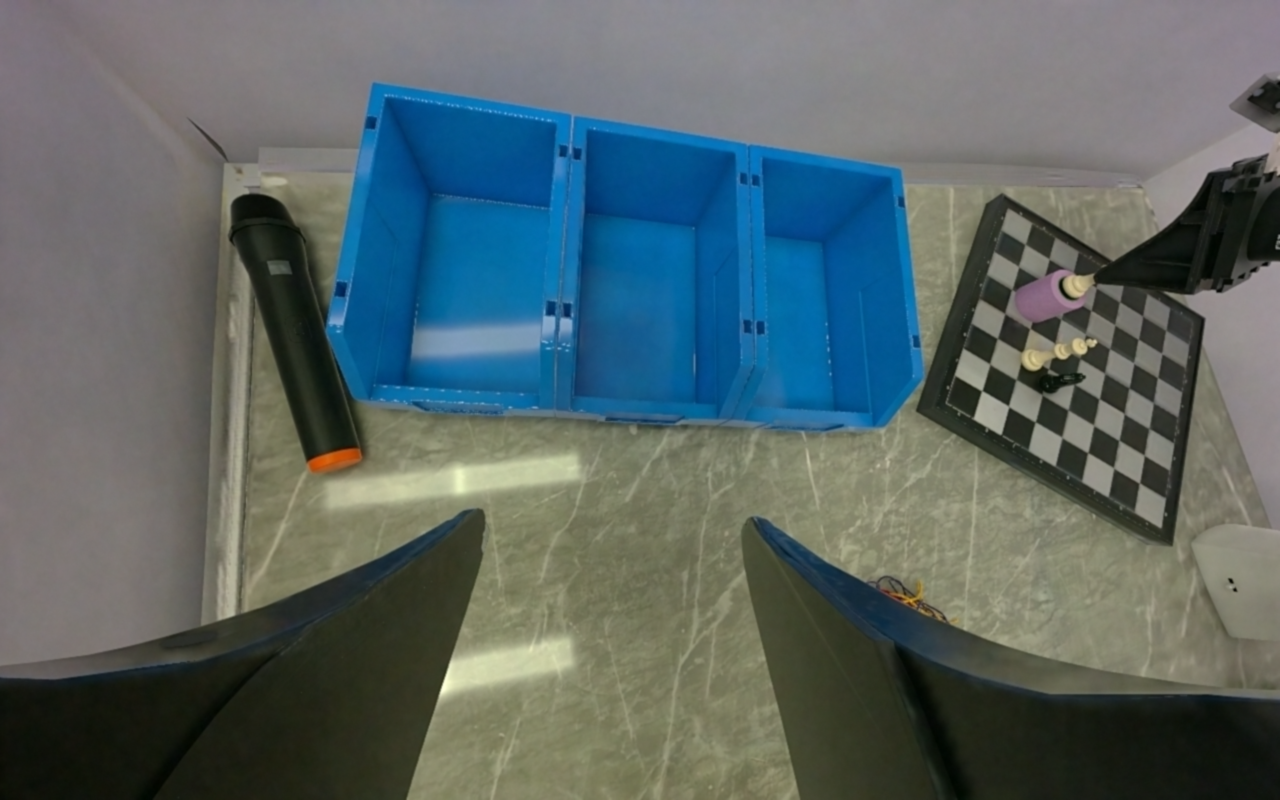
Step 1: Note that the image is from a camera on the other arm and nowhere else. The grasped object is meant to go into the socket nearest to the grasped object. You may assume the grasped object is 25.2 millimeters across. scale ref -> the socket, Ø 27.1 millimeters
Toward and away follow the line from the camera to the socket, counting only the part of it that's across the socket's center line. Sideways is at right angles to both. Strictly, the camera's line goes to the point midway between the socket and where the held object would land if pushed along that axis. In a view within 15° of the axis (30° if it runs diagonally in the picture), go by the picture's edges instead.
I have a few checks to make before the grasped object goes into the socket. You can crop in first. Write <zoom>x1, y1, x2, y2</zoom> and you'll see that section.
<zoom>1020, 230, 1120, 330</zoom>
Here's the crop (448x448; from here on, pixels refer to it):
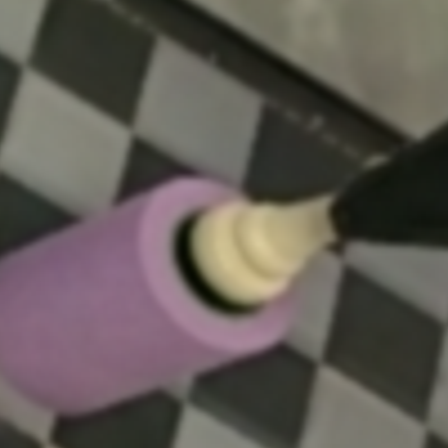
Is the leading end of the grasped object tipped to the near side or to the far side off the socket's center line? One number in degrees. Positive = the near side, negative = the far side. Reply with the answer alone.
3
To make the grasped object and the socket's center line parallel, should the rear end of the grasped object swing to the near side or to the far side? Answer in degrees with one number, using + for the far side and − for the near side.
-3
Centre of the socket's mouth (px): (220, 263)
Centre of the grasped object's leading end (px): (231, 257)
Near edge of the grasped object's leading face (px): (199, 270)
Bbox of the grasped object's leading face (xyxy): [190, 210, 271, 304]
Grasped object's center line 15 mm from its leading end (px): (304, 228)
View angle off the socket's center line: 58°
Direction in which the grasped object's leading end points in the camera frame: [-0.22, 0.22, 0.95]
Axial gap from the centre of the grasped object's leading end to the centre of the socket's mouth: 1 mm
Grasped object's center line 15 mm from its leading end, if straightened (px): (301, 228)
